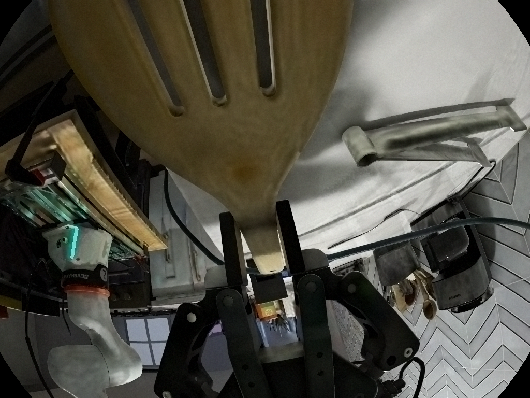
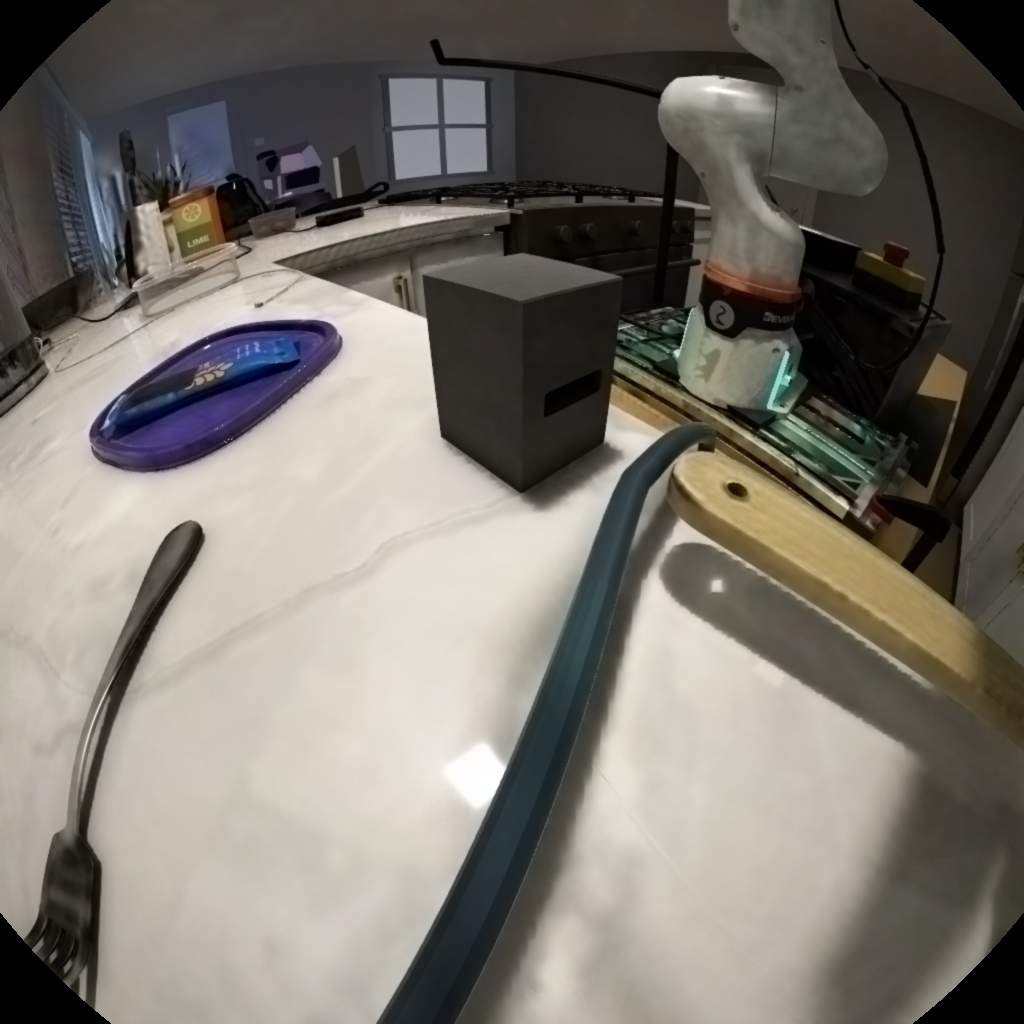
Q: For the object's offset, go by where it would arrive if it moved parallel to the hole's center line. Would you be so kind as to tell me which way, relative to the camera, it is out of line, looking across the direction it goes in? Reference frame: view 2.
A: Toward the camera

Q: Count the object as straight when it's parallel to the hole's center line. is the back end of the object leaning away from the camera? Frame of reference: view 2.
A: yes

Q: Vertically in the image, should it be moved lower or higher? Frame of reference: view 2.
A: Higher

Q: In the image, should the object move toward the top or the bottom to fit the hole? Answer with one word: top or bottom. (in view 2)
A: top
